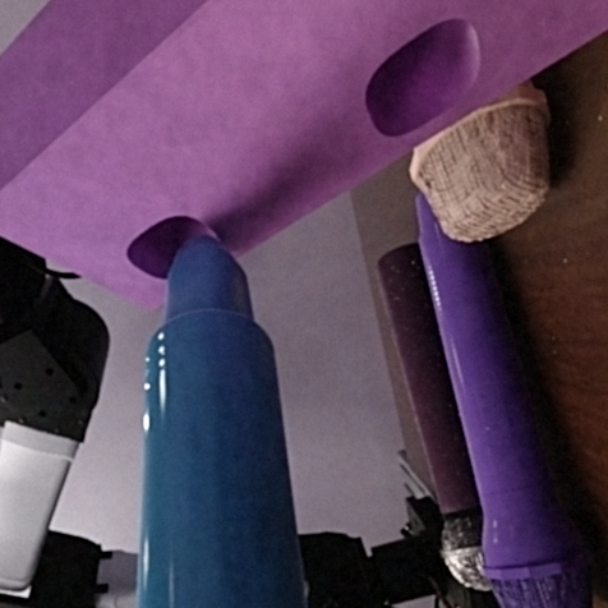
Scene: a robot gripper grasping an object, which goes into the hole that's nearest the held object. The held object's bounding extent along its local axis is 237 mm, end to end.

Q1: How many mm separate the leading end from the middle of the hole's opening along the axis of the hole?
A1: 3.8 mm

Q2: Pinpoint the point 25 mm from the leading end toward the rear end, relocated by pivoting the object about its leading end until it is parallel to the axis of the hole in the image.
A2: (227, 337)

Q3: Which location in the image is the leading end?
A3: (207, 260)

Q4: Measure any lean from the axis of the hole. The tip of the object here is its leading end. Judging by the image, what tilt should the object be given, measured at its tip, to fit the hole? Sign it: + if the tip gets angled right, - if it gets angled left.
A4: -8.8°

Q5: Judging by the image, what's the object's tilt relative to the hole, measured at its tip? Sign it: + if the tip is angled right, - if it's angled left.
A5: 8.8°

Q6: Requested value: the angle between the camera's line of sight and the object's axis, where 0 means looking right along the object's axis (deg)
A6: 39.0

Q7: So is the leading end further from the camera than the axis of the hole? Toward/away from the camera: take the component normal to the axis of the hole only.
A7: yes

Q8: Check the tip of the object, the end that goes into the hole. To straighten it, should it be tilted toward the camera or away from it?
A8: Toward the camera

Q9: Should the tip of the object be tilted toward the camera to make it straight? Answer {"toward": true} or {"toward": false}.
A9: {"toward": true}

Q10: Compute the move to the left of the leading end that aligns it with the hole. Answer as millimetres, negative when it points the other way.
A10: 8.4

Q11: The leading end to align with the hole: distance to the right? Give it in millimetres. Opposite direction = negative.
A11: -8.4

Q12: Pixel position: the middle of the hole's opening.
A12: (174, 250)

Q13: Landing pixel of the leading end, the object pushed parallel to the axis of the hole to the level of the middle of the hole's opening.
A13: (204, 248)
